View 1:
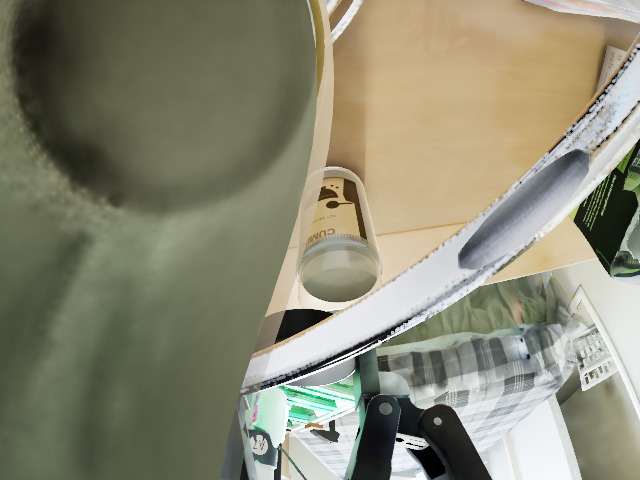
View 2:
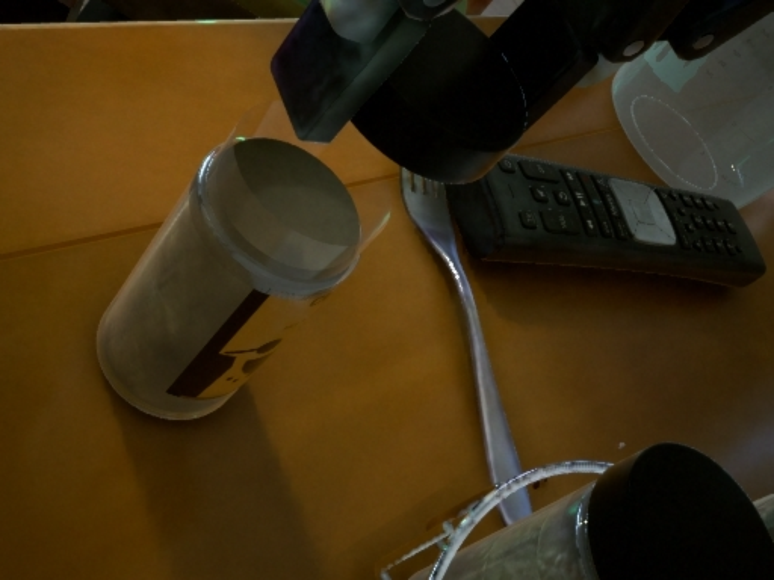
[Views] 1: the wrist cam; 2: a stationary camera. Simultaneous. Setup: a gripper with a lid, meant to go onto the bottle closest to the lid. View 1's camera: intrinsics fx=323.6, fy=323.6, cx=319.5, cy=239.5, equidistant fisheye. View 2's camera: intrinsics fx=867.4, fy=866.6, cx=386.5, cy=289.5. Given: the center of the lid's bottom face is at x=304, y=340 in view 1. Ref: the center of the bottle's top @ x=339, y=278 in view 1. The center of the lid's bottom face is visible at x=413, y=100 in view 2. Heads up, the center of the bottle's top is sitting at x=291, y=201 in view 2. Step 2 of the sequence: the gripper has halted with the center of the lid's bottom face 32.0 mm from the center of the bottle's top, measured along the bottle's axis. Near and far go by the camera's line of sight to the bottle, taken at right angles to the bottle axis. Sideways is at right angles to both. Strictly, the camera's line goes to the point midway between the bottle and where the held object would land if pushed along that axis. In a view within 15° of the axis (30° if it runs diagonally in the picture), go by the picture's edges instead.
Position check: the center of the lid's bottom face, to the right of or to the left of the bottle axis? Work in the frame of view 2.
right
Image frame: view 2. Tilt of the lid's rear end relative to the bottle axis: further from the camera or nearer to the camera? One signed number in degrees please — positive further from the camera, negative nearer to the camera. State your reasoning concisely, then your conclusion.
If it were straight, the lid would be seen about 58° from end-on
It's seen about 57° from end-on
Its rear end leans 58 - 57 = 1° nearer to the camera, so its leading end points further from the camera
=> -1
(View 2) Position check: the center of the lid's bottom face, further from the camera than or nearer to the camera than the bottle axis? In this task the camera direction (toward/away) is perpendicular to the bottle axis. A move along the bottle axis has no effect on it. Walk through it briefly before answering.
View 2: leading end at x=413, y=100, bottle at x=291, y=201
View 1: leading end at x=304, y=340, bottle at x=339, y=278
Let g be the gap along the axis, d the offset away from view 2's camera, and s the offset to the right in view 2
s ≈ 6.6 mm
In view 2 it looks 34.2 mm out along the axis: 0.74 g + 0.67 d - 0.01 s = 34.2
In view 1 it looks -17.0 mm across the axis (right is positive): -0.85 d - 0.53 s = -17.0
Solving: g = 31.9 mm, d = 15.9 mm
=> further
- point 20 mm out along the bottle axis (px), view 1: x=342, y=311
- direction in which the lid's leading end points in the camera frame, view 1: [-0.02, -0.64, 0.77]
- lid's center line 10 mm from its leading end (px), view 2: x=439, y=70
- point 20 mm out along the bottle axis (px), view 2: x=334, y=148
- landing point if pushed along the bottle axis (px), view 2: x=340, y=186
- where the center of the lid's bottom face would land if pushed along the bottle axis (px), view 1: x=305, y=285
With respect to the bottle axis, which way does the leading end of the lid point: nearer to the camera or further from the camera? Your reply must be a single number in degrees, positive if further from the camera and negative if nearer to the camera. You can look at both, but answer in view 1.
1
